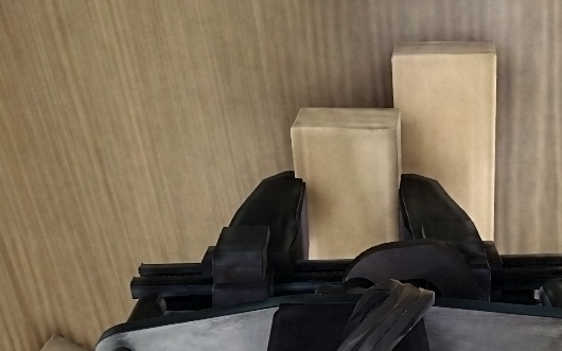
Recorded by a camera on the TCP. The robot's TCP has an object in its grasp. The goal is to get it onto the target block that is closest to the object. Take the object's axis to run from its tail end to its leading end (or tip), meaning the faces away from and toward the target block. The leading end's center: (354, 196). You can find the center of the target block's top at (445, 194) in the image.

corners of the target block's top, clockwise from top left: (390, 54), (498, 52), (493, 317), (401, 311)
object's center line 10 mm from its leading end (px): (350, 214)
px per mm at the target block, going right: 3.3
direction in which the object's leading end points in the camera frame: [0.18, -0.39, 0.90]
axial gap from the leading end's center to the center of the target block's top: 6.2 mm
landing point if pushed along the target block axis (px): (357, 186)
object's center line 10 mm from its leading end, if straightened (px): (350, 213)
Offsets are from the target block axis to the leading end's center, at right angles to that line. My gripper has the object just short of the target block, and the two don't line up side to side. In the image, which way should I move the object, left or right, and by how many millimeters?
Right, 27.4 mm
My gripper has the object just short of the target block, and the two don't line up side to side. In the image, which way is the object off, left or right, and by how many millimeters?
Left, 27.4 mm
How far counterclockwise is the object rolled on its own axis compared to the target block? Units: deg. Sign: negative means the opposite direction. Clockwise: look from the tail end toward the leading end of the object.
-1
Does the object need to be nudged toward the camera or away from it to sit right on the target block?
Toward it
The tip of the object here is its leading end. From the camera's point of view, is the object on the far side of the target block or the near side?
The far side
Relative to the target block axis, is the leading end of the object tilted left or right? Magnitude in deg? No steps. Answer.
left, 1°
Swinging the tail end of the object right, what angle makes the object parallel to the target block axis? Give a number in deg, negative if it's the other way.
-1
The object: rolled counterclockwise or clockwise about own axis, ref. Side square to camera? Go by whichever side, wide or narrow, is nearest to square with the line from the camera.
counterclockwise
